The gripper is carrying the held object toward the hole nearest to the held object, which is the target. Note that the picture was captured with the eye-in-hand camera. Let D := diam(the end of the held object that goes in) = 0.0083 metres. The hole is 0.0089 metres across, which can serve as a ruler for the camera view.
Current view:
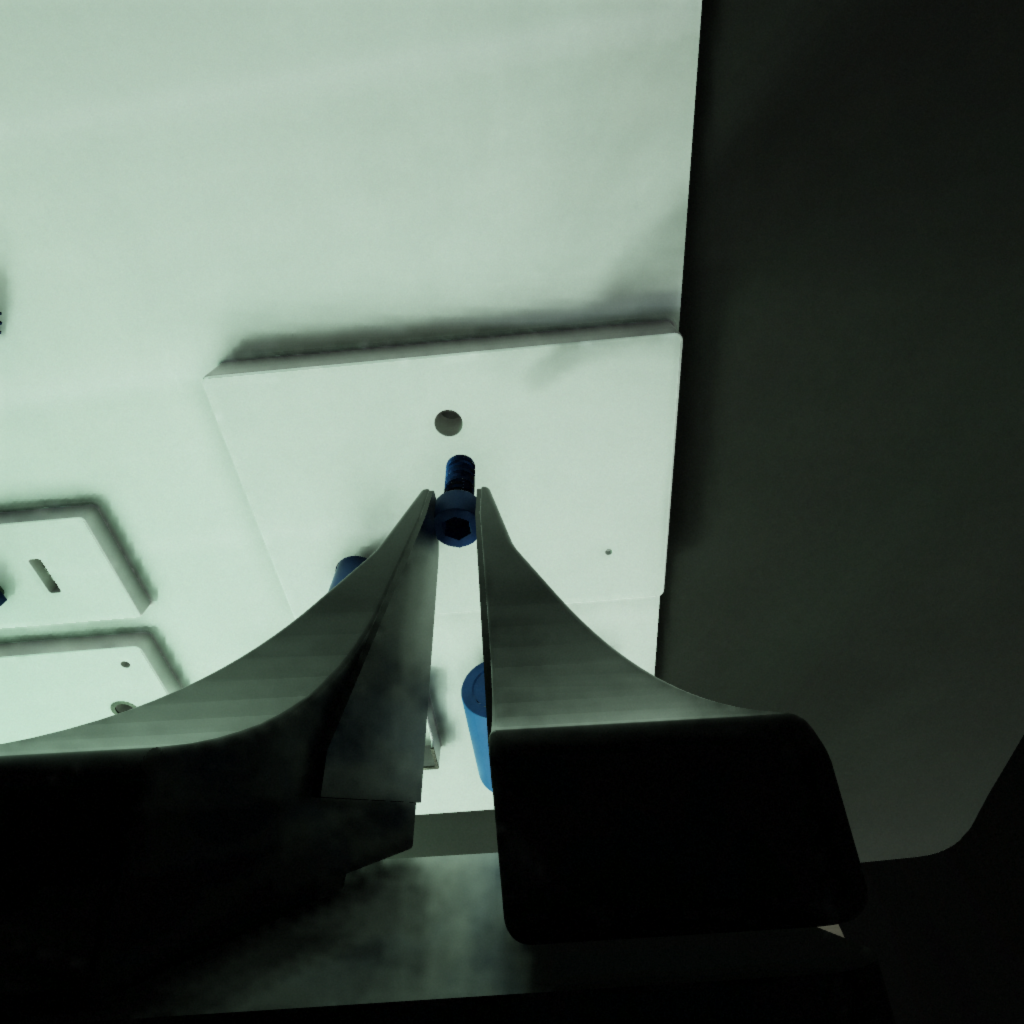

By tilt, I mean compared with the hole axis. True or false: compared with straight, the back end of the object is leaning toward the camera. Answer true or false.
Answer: false

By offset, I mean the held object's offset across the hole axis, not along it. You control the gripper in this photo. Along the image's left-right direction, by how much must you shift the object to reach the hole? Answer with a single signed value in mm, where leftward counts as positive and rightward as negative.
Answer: +5.4 mm

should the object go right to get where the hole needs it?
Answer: no
